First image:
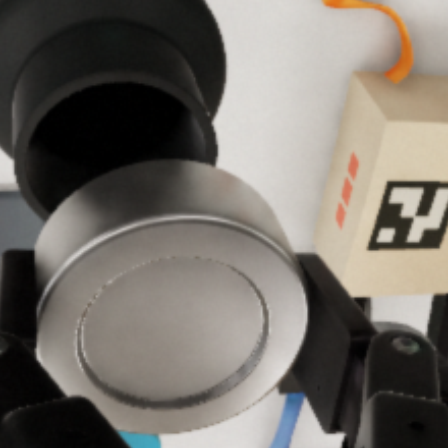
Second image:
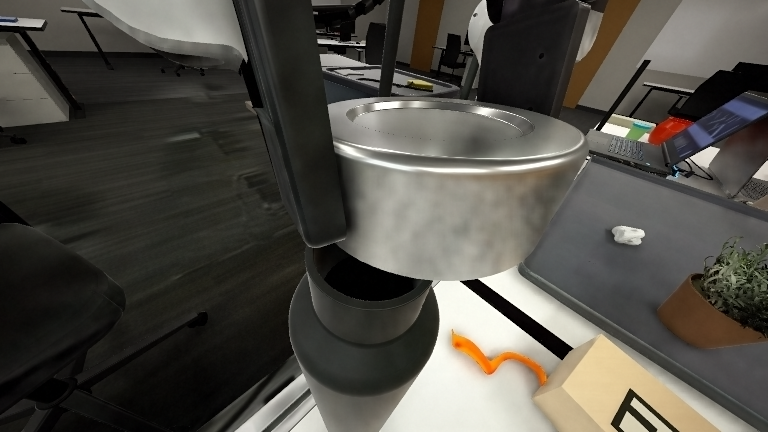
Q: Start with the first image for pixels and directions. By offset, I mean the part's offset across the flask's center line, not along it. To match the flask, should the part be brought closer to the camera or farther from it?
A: Closer

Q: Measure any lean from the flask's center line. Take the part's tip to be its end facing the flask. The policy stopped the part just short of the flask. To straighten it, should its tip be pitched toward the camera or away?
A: Its tip should be pitched toward the camera.

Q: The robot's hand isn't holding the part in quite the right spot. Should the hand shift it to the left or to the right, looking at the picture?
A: It should shift it to the left.
